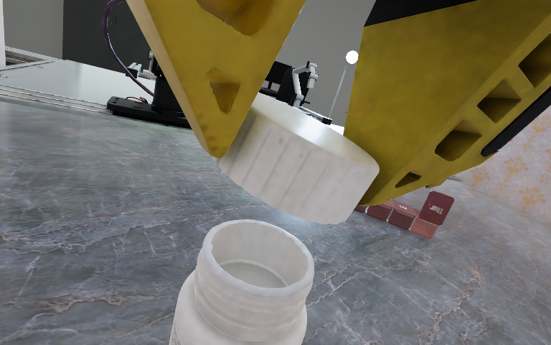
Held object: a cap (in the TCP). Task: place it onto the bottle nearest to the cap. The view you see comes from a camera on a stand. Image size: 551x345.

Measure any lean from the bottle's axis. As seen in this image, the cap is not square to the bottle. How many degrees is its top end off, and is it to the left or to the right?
10.9 degrees, to the right
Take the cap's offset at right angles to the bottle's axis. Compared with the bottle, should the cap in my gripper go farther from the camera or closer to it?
It should go farther from the camera.
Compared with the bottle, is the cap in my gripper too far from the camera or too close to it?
It's too close to the camera.
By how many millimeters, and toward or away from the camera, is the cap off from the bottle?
2.5 mm toward the camera.
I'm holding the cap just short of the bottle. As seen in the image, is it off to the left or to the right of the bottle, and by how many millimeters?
To the left, 0.9 mm
